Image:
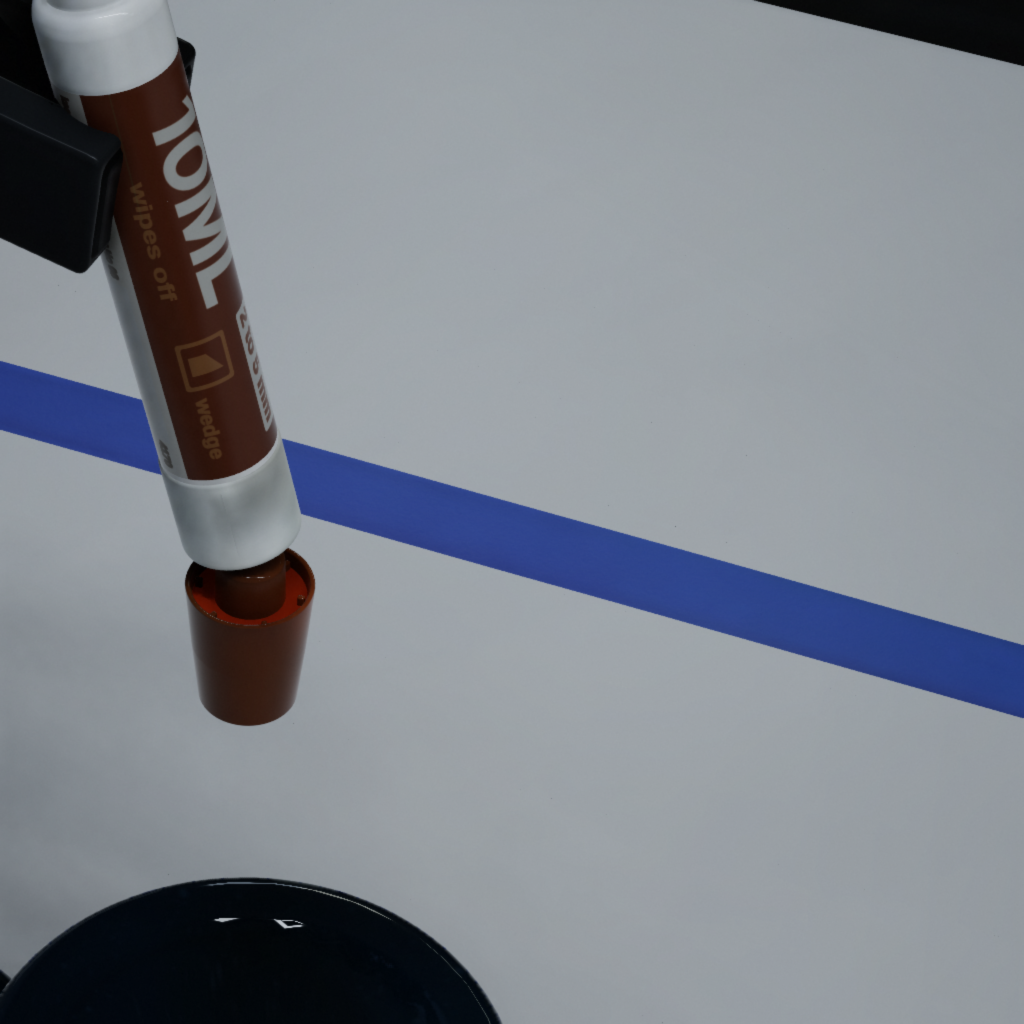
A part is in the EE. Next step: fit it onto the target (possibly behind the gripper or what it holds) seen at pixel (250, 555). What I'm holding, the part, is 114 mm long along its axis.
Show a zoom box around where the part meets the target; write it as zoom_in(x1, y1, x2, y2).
zoom_in(90, 320, 400, 630)
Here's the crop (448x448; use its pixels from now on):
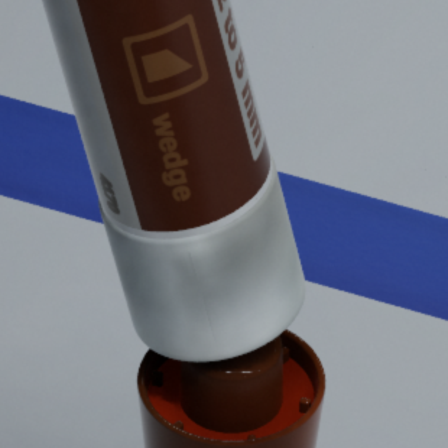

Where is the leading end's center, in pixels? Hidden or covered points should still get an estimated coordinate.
(219, 304)

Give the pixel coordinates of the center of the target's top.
(232, 340)

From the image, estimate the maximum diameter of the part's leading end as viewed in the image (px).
177

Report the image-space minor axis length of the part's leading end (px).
110

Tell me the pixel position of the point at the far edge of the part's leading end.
(221, 248)

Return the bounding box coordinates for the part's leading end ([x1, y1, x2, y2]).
[132, 247, 306, 363]

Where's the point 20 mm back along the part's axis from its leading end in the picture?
(177, 150)

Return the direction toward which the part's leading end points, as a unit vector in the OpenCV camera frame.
[0.16, 0.76, 0.63]

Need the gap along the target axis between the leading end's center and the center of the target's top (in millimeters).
2.1

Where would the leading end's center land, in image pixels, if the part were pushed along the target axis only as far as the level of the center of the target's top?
(219, 319)

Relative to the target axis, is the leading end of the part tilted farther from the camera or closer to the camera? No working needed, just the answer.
Closer

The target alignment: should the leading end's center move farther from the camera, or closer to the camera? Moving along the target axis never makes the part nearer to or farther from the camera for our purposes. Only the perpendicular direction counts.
Closer

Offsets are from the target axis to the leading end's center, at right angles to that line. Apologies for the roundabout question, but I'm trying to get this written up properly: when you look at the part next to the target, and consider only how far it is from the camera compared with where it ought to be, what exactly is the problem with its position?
It's too far from the camera

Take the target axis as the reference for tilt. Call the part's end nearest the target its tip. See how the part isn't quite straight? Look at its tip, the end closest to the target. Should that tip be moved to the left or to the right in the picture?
Left

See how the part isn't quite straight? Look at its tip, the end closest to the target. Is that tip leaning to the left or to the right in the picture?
Right
